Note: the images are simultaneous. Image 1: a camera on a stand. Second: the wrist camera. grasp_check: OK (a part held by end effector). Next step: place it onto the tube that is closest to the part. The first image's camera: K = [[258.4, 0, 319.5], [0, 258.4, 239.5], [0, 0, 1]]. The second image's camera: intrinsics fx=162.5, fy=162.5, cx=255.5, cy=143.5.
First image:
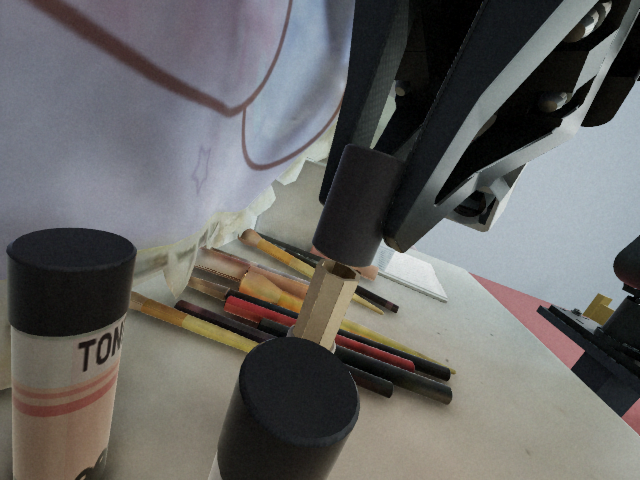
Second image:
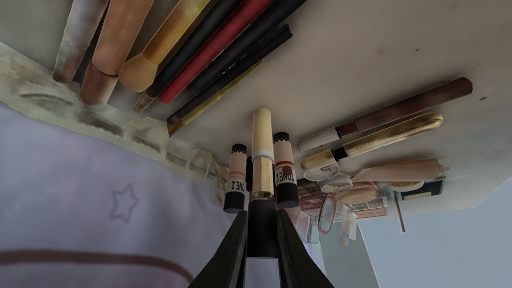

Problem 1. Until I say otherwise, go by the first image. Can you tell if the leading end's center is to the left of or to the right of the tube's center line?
left

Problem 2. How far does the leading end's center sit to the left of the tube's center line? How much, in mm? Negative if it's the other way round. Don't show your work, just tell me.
1.4

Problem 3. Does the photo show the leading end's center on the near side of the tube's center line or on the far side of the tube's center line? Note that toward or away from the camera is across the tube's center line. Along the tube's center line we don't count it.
near side
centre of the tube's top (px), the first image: (339, 269)
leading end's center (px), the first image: (340, 253)
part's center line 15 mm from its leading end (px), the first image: (359, 205)
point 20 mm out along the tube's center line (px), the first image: (364, 207)
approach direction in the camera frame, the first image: [-0.32, 0.90, 0.28]
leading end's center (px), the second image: (262, 203)
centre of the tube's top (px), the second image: (263, 194)
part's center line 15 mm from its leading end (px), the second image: (262, 229)
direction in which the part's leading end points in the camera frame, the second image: [0.02, -0.79, 0.62]
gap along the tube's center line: 5.4 mm
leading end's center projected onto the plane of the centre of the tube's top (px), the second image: (262, 195)
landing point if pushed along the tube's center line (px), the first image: (334, 269)

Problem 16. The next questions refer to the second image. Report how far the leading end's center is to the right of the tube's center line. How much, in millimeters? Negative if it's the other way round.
-0.5
